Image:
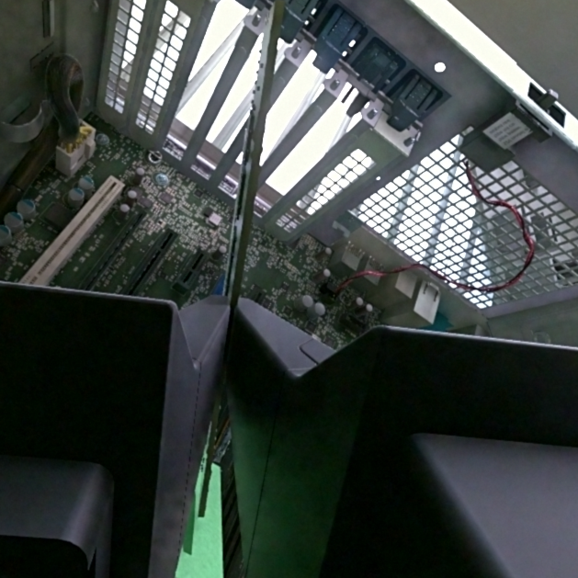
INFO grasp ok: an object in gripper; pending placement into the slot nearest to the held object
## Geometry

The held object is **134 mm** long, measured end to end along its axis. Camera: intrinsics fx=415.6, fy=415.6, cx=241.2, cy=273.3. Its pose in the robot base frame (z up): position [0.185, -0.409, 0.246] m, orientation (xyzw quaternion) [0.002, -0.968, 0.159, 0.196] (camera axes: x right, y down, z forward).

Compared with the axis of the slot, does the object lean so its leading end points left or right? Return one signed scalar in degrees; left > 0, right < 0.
-18
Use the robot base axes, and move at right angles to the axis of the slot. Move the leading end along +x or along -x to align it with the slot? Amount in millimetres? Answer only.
+x, 3.5 mm
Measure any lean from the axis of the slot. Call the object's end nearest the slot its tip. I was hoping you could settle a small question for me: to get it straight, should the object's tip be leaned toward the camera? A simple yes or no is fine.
Yes
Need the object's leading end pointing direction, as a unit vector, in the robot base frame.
[-0.10, 0.70, -0.71]
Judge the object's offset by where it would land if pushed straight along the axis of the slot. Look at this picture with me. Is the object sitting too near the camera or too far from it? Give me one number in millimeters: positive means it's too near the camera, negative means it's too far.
-9.4 mm
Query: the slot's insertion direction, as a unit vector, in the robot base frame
[0.42, 0.70, -0.57]
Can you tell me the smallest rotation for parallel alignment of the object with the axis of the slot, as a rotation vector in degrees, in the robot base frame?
[6, -21, -22]
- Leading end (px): (204, 473)
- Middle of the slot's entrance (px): (189, 509)
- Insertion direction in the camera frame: [-0.57, 0.81, 0.12]
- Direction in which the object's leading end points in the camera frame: [-0.14, 0.89, 0.44]
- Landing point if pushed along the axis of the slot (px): (192, 488)
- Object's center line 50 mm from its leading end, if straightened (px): (291, 356)
